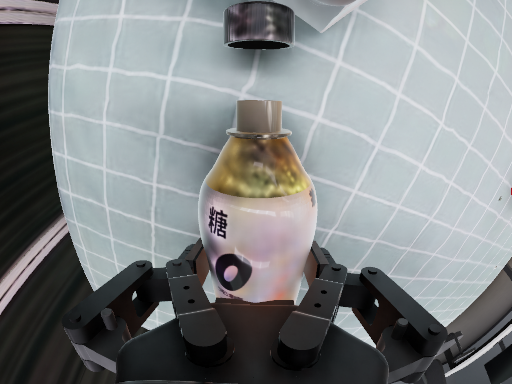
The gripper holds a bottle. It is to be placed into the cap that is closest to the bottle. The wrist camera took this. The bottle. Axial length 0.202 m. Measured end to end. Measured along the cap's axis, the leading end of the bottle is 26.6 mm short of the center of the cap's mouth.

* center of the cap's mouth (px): [258, 45]
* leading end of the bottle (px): [259, 100]
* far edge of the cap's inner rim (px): [258, 48]
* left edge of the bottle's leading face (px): [236, 100]
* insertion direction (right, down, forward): [0.00, -0.87, -0.49]
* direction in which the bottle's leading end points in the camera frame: [0.00, -0.92, -0.39]
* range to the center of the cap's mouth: 10.7 cm
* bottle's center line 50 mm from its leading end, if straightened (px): [258, 191]
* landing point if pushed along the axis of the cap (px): [259, 46]

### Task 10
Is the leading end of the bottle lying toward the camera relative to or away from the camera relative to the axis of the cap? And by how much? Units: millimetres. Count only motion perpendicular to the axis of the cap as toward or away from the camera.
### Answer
Unclear from this view: somewhere between 2.0 mm toward and 12.0 mm away. I'd look again from closer, or from another side.

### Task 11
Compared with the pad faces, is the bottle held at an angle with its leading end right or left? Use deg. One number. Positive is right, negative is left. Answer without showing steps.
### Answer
-0.6

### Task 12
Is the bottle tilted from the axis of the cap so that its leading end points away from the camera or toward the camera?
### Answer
away
